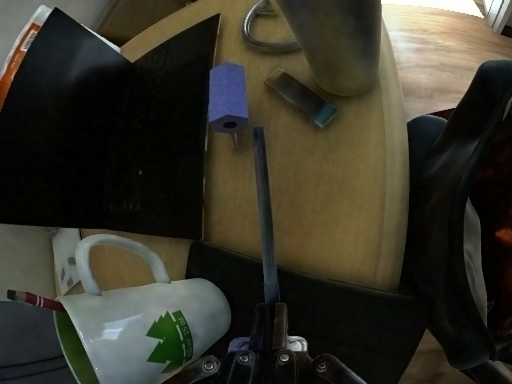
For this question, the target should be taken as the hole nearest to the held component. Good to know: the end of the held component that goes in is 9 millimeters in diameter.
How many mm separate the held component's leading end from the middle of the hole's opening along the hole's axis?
10.7 mm
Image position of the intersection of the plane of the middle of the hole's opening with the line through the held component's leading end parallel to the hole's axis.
[256, 115]
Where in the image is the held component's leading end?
[257, 127]
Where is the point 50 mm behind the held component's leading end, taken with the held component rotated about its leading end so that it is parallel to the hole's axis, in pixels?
[264, 194]
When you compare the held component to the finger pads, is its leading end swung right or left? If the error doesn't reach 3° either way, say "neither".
neither
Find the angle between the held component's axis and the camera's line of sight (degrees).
63°
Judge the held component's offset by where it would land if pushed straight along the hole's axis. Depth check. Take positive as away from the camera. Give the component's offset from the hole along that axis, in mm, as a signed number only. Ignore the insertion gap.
-12.4
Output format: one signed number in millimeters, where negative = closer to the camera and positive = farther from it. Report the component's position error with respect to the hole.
-12.4
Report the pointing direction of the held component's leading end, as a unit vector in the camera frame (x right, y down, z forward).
[-0.08, -0.98, 0.18]
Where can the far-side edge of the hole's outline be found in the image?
[230, 128]
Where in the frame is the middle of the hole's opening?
[230, 125]
